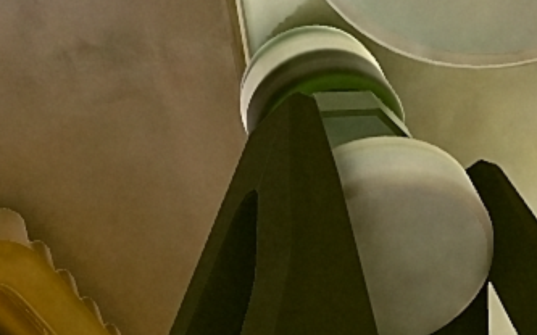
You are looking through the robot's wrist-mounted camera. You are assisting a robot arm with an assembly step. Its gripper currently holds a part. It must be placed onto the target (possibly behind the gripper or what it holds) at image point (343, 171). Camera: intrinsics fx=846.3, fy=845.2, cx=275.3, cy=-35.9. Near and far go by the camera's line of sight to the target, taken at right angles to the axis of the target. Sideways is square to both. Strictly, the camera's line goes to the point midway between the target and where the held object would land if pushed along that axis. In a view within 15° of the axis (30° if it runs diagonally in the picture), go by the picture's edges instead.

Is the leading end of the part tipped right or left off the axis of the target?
right
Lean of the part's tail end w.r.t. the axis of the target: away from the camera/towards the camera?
away
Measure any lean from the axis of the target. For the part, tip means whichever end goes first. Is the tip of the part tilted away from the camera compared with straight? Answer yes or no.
no
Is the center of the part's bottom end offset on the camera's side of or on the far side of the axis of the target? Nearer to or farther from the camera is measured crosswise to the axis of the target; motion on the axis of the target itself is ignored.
camera's side
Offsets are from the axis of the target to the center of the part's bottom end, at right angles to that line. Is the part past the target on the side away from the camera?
No
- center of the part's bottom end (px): (369, 226)
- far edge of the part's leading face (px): (400, 298)
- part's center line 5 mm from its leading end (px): (378, 250)
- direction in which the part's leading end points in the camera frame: [-0.16, -0.41, 0.90]
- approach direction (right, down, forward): [-0.18, -0.37, 0.91]
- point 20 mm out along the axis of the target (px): (376, 247)
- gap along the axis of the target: 23 mm
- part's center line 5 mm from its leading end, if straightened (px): (379, 248)
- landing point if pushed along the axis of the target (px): (331, 138)
